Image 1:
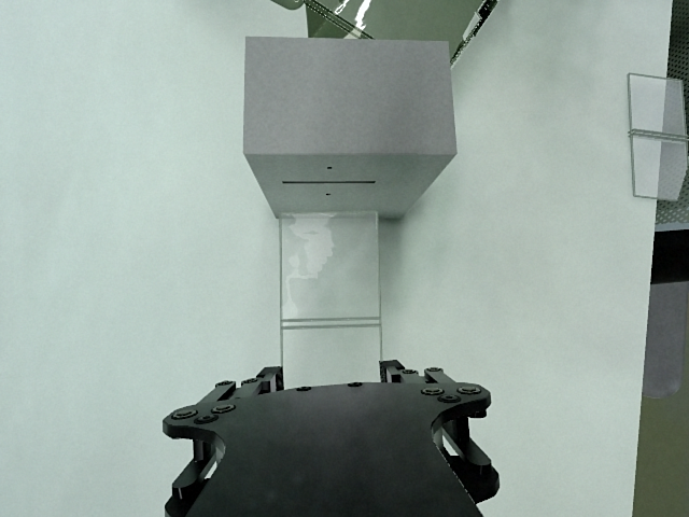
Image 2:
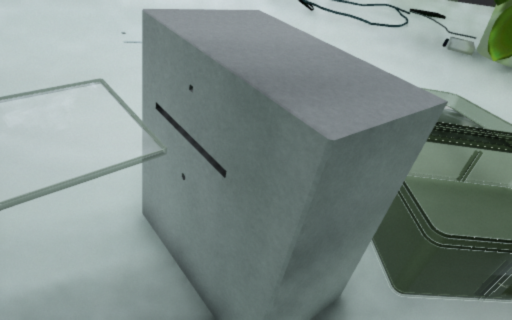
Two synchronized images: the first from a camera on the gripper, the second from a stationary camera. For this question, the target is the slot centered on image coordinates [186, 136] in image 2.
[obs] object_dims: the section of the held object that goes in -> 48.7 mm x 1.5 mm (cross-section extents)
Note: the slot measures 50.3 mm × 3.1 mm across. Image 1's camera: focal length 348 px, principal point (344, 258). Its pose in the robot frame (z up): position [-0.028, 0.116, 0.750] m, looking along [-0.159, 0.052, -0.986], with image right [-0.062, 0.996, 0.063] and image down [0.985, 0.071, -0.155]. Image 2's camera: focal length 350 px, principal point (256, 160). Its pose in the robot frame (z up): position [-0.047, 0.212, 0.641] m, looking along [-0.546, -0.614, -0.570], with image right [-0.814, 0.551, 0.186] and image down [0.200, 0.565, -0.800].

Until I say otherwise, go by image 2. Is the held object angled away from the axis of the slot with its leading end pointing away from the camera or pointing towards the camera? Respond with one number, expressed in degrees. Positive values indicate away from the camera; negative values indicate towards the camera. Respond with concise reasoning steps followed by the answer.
If it were straight, the held object would be seen about 70° from end-on
It's seen about 73° from end-on
Its back end leans 73 - 70 = 3° away from the camera, so its leading end points towards the camera
Final answer: -3

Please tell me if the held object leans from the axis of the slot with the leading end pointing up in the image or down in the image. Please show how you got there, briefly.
Leading end at (131, 111)
30 mm back along its center line: (21, 138)
If it were straight, that would be at (18, 130)
The difference has a component of 8.4 px down in the image
At about 3.9 px/mm, that's 8.4 / 3.9 = 2.2 mm
Its back end leans asin(2.2 / 30) = 4° that way, so its leading end points up in the image
Final answer: up

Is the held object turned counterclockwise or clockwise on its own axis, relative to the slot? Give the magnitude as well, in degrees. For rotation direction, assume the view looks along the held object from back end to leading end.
counterclockwise, 1 deg

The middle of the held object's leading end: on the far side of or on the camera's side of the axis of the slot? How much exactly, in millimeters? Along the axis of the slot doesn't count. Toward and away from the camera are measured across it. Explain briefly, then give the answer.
Image 2: leading end at (131, 111), slot at (186, 136)
Image 1: leading end at (328, 211), slot at (329, 182)
Let g be the gap along the axis, d the offset away from image 2's camera, and s the offset downward in image 2
s ≈ -11.9 mm
In image 2 it looks 14.6 mm out along the axis: 0.89 g + 0.45 d + 0.02 s = 14.6
In image 1 it looks -0.3 mm across the axis (right is positive): -0.84 d + 0.54 s = -0.3
Solving: g = 20.4 mm, d = -7.3 mm
Final answer: camera's side, 7.3 mm

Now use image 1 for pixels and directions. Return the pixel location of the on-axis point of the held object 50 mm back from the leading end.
(331, 313)

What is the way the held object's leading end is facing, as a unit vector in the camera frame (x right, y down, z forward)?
[-0.02, -1.00, 0.07]

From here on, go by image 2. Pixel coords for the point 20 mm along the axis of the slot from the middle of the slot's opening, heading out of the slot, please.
(134, 148)

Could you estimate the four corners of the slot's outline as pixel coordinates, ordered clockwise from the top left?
(155, 101), (226, 171), (225, 178), (155, 108)

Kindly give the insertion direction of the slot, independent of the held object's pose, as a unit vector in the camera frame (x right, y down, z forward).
[0.76, -0.25, 0.60]

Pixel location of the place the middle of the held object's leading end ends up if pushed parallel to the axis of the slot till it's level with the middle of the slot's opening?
(188, 101)

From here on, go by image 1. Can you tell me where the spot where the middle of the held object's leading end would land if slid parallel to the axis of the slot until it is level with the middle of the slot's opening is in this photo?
(328, 172)
